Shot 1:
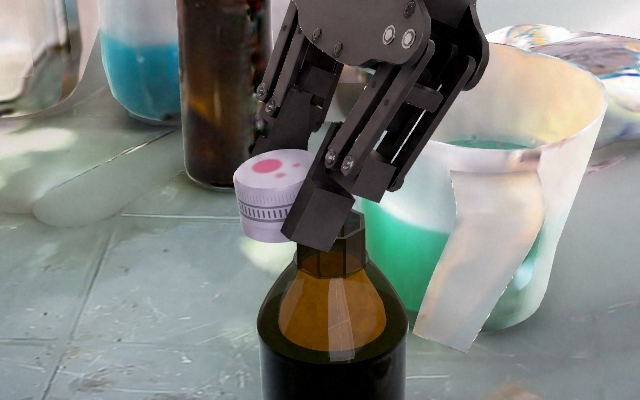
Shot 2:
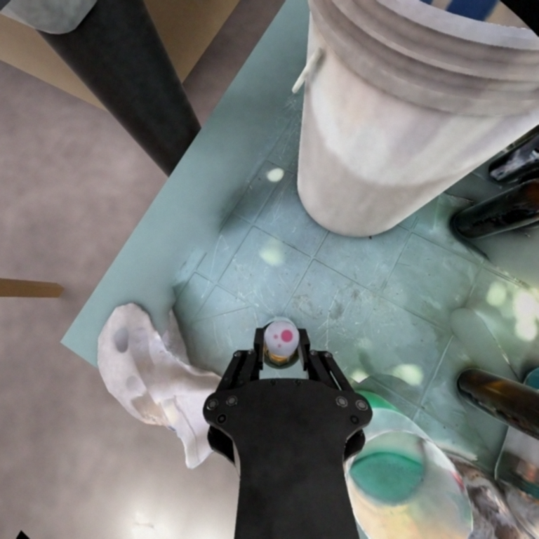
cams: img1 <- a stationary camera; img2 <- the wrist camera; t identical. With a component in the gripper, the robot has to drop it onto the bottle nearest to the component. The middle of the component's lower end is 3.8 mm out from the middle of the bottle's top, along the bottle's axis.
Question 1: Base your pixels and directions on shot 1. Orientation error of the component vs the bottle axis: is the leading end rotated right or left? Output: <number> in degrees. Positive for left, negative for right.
-7

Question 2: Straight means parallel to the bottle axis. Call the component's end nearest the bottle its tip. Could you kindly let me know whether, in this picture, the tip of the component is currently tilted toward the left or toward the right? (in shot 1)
The tip is tilted toward the right.

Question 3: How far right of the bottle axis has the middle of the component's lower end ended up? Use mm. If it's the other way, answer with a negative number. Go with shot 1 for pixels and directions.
-13.9

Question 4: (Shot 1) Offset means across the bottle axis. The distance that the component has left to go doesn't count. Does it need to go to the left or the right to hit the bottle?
right

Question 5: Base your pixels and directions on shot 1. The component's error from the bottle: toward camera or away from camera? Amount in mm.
Toward camera, 4.9 mm.

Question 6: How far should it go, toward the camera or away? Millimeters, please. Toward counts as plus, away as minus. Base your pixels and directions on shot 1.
-4.9 mm

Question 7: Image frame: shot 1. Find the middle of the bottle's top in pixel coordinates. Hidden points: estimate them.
(330, 221)

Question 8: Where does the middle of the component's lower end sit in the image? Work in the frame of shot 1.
(287, 219)

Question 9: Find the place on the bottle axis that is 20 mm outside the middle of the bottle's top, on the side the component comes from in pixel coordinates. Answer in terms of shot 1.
(329, 166)

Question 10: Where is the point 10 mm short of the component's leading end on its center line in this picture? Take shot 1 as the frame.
(282, 192)

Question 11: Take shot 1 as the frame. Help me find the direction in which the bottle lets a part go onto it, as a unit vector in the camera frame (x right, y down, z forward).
[0.02, 0.88, 0.48]

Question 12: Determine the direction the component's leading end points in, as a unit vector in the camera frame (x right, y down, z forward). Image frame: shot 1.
[0.15, 0.88, 0.46]

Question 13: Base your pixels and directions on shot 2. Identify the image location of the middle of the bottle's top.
(279, 353)

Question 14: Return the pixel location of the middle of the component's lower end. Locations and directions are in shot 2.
(280, 337)

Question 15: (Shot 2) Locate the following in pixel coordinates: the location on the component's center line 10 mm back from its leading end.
(281, 337)

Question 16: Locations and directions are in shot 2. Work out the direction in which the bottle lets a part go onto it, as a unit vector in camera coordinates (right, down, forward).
[0.06, 0.16, 0.99]

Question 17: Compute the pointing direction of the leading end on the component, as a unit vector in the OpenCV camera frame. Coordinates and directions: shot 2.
[-0.01, 0.27, 0.96]

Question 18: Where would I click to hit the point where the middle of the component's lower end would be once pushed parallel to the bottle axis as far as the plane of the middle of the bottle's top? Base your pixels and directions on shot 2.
(280, 336)

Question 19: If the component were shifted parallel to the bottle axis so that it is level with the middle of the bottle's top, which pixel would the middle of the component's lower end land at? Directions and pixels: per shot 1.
(287, 230)
